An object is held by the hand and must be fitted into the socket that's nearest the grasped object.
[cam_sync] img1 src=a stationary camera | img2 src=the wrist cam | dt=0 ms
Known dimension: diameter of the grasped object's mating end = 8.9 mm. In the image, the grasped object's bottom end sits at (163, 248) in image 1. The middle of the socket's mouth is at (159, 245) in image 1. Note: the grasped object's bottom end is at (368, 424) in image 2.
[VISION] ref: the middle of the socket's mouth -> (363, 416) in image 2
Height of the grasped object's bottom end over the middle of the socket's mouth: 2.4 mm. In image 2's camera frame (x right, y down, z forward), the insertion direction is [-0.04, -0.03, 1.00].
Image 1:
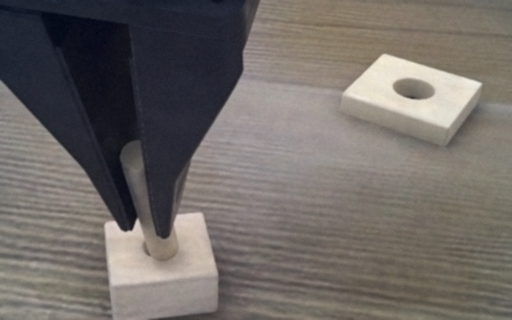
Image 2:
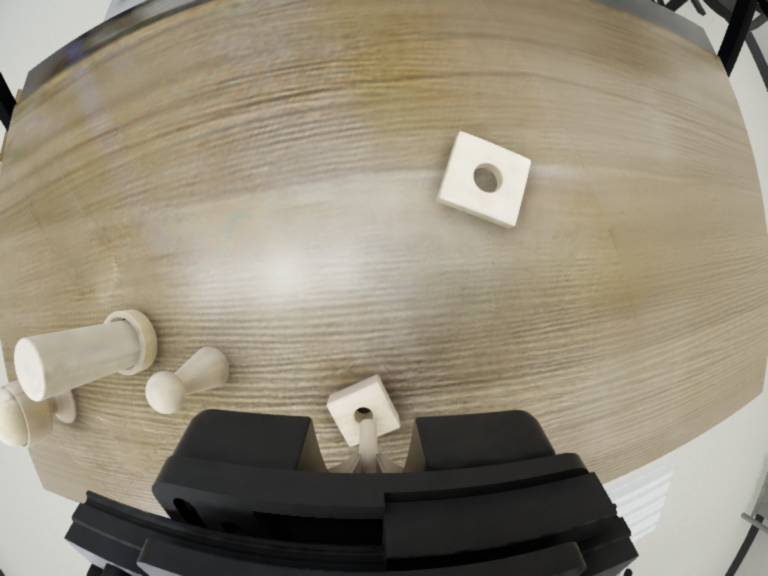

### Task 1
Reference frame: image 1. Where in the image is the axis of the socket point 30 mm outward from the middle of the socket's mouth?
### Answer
(157, 162)
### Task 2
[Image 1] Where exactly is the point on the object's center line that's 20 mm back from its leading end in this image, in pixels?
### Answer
(154, 213)
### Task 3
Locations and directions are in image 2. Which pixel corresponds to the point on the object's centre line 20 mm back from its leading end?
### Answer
(367, 453)
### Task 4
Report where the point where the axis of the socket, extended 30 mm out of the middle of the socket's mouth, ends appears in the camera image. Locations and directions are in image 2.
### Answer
(362, 442)
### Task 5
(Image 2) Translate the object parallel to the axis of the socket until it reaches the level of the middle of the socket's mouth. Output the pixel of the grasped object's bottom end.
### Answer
(368, 422)
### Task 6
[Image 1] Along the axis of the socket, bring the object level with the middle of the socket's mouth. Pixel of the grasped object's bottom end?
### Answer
(164, 254)
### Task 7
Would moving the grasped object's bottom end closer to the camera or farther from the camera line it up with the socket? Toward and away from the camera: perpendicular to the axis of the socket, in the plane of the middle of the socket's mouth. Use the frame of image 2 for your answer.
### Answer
Closer
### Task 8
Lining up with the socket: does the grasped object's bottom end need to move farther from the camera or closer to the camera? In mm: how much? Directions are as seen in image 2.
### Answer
3.4 mm closer
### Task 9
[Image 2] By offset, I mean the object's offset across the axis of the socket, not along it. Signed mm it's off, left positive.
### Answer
-2.6 mm
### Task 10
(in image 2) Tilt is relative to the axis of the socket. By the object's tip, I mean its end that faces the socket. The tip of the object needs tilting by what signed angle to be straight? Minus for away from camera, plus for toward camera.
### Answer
-21.5°
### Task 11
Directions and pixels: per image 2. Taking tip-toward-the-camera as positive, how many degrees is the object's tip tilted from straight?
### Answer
21.5 degrees
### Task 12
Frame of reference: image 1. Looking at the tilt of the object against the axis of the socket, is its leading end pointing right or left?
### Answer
Right
